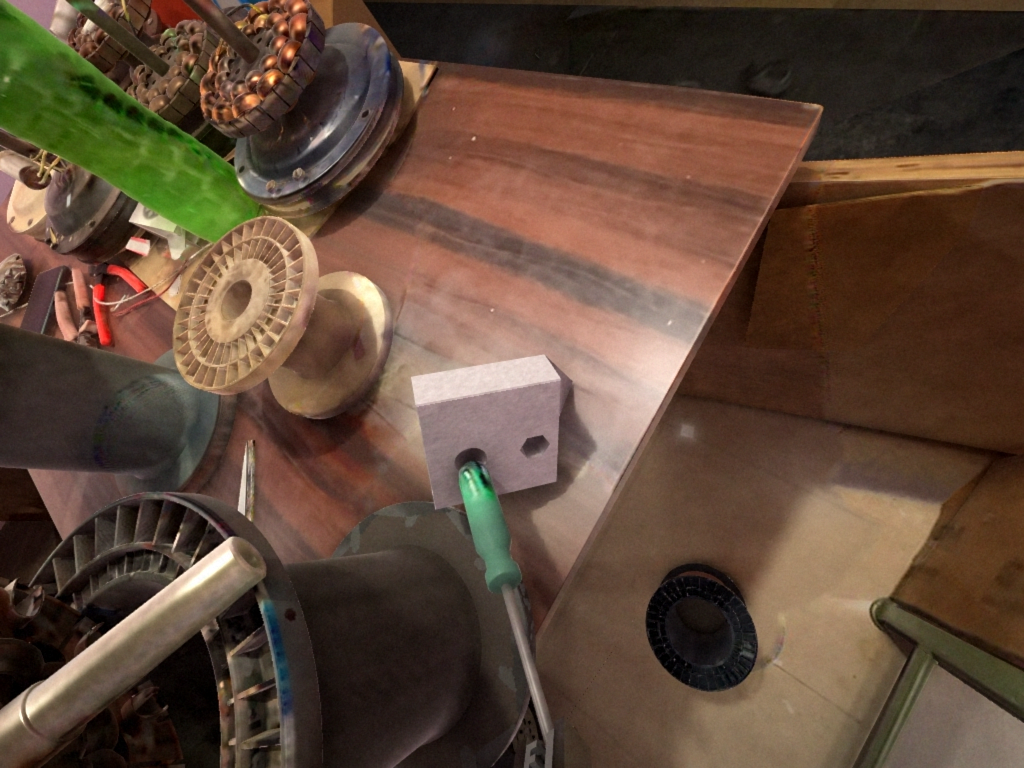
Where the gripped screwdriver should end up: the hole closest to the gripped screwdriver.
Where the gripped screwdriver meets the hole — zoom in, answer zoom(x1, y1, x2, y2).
zoom(390, 430, 540, 580)
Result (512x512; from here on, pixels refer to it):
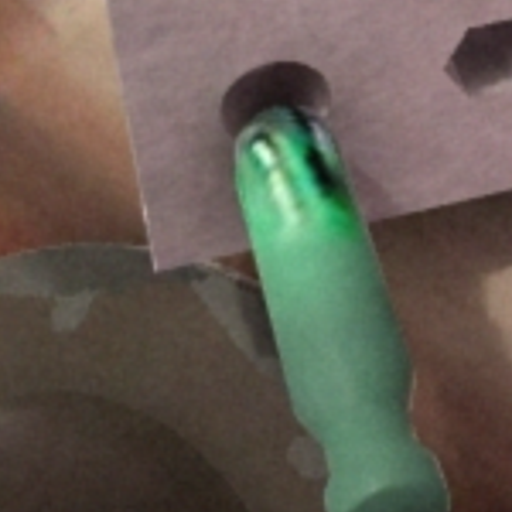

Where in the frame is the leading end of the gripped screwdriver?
(279, 131)

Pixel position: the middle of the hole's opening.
(275, 105)

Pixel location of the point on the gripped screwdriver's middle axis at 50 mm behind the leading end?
(362, 409)

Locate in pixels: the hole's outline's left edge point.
(220, 122)

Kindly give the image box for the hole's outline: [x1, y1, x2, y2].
[219, 61, 331, 147]

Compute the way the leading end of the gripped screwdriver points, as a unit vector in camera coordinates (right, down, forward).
[-0.28, -0.52, 0.81]

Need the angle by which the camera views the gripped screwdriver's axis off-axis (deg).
44.3°

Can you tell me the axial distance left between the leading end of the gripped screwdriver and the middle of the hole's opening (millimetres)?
2.3 mm

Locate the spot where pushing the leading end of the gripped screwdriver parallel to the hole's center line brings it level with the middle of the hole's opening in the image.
(275, 120)

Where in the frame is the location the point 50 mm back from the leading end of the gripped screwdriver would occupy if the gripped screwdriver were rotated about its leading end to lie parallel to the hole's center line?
(359, 413)

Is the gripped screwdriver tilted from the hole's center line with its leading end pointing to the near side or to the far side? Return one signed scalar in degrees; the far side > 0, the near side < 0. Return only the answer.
+0.8

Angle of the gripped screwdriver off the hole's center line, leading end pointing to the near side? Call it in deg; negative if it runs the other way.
-0.8

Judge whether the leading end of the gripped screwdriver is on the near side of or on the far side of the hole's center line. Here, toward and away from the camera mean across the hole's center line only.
far side
